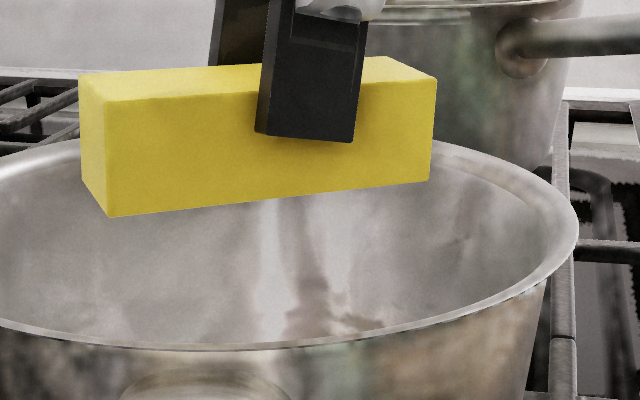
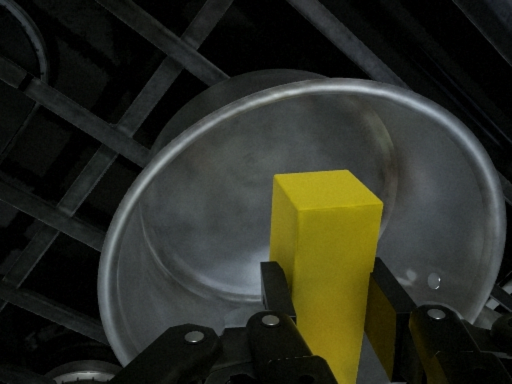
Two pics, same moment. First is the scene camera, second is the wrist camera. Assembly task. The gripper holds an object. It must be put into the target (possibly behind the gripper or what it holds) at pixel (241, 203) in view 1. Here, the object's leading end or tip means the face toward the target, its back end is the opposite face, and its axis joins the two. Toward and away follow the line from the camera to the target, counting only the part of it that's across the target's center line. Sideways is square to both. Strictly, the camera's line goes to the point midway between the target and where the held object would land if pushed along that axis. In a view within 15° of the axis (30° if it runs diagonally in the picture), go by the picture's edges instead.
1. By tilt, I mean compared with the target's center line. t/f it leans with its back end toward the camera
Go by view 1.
true
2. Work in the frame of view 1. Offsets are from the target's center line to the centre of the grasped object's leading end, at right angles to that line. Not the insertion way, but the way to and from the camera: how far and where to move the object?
8.6 mm closer to the camera
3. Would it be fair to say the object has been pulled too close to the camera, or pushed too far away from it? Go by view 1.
pushed
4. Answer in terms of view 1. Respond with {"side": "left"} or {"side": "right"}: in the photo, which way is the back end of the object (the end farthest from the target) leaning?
{"side": "right"}
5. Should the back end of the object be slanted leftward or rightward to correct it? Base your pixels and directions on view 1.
It should be slanted leftward.
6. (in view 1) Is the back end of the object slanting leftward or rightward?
It slants rightward.
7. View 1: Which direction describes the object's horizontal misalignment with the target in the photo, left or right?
Right
